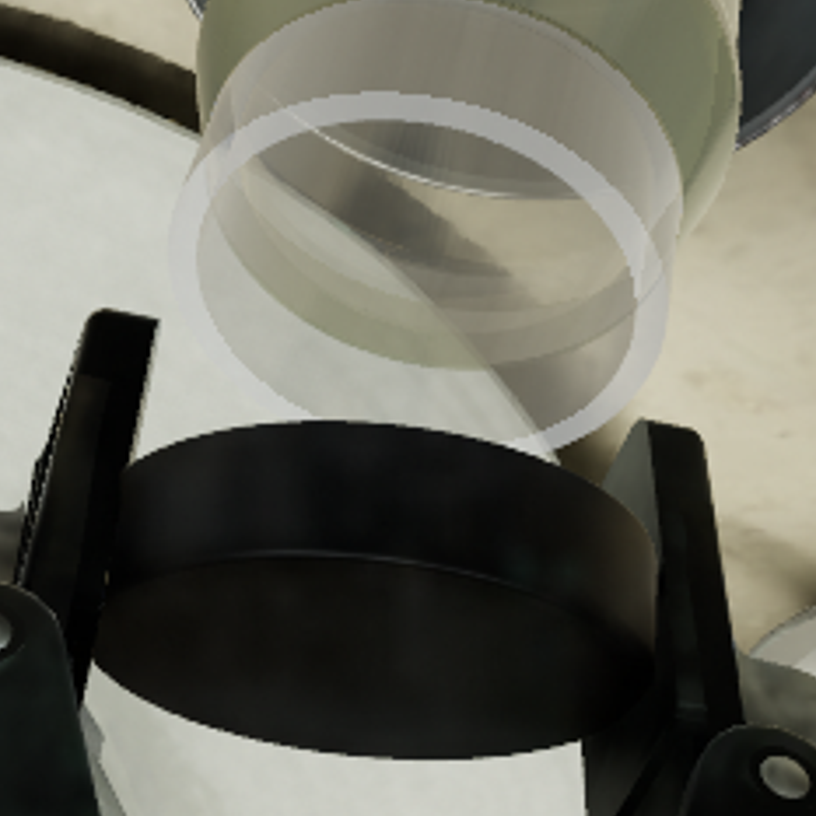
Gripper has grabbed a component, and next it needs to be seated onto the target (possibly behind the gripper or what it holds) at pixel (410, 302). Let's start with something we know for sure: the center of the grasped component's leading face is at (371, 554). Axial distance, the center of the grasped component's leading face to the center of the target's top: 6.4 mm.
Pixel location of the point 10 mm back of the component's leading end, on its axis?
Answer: (362, 658)

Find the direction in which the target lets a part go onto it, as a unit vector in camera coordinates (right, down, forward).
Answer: [0.23, -0.76, 0.60]

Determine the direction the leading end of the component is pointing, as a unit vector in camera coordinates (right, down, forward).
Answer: [0.11, -0.89, 0.44]

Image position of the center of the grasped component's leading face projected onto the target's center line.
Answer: (395, 359)

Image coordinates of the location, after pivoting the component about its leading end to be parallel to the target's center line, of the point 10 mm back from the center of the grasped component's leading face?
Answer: (348, 645)

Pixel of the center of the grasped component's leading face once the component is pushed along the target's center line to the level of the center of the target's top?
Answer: (386, 500)

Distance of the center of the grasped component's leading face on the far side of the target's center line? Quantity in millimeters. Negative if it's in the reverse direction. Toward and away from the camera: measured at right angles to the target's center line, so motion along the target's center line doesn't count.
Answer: 25.6

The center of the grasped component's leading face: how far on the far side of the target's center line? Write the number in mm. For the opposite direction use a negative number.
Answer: 25.6

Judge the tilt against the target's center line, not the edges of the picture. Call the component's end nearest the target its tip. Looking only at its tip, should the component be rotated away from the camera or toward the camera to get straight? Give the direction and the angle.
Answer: Away from the camera, 11°

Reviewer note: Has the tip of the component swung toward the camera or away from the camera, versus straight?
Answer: The tip has swung 11° toward the camera.

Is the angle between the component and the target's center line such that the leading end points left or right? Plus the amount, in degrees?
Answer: Left, 9 deg
